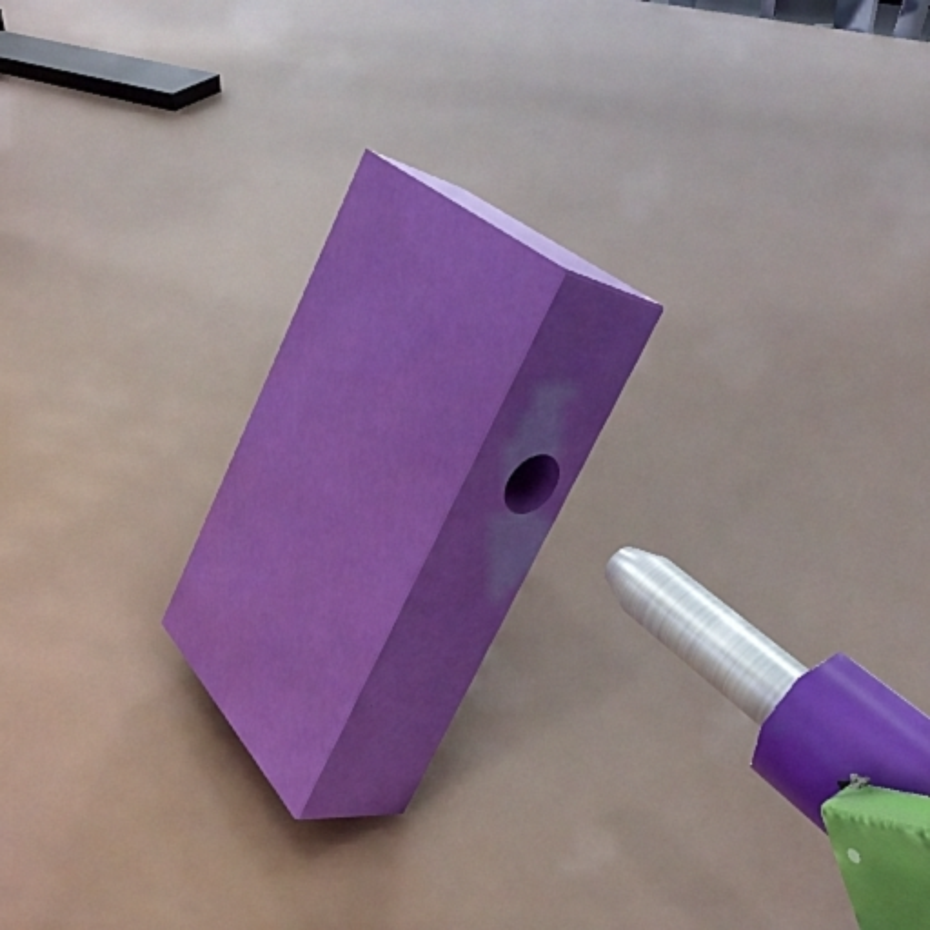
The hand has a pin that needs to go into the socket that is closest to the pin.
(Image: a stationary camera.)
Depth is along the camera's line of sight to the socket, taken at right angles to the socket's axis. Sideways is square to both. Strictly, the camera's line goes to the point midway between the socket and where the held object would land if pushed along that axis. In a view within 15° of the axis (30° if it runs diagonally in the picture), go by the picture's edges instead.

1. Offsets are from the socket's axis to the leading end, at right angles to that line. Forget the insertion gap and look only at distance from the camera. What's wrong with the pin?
Too far from the camera.

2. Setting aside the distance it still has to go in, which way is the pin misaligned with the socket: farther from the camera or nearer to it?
Farther

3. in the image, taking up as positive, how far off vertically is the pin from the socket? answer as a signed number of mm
-1 mm

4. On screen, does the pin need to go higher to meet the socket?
Yes

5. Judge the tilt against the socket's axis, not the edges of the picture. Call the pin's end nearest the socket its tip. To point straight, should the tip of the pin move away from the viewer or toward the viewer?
away
